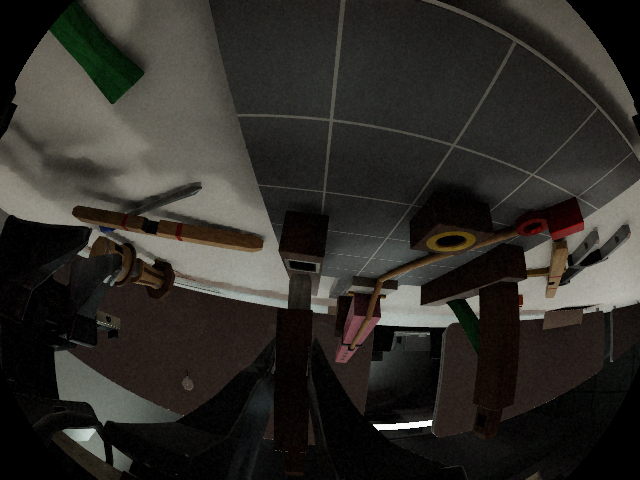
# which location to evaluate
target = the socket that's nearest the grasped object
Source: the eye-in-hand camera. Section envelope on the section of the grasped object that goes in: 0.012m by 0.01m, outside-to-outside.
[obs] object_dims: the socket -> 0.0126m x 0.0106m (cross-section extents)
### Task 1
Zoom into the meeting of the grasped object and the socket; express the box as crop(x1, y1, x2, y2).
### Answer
crop(230, 250, 350, 370)
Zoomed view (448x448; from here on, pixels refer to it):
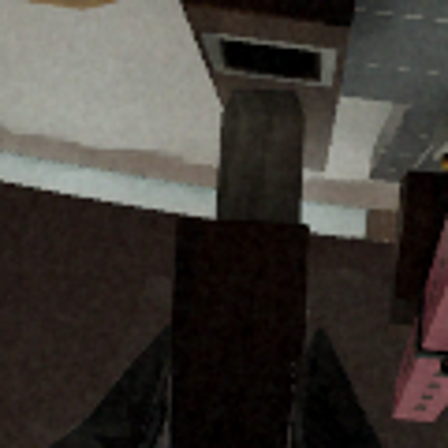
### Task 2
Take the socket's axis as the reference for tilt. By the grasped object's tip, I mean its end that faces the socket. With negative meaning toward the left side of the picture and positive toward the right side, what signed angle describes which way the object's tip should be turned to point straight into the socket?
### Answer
+5.3°
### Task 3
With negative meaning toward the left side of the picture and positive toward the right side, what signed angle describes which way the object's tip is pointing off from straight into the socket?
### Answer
-5.3°
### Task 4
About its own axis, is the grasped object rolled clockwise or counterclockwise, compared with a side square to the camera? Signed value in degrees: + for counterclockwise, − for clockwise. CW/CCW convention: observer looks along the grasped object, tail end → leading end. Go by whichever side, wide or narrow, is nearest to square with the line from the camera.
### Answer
2.6
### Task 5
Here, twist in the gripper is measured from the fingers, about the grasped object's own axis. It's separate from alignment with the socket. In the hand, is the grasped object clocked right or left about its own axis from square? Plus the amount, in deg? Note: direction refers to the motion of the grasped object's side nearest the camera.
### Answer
1.9° right
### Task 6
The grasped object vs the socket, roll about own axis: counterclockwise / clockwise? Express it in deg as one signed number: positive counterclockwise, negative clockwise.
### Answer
-0.4
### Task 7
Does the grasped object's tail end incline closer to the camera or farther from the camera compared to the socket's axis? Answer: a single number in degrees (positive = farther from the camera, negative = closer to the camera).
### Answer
2.8
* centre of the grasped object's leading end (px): (266, 96)
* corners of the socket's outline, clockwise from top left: (220, 39), (318, 52), (316, 80), (229, 69)
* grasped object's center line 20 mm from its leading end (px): (258, 255)
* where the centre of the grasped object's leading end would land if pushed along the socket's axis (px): (270, 70)
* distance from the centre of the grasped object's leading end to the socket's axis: 4.7 mm
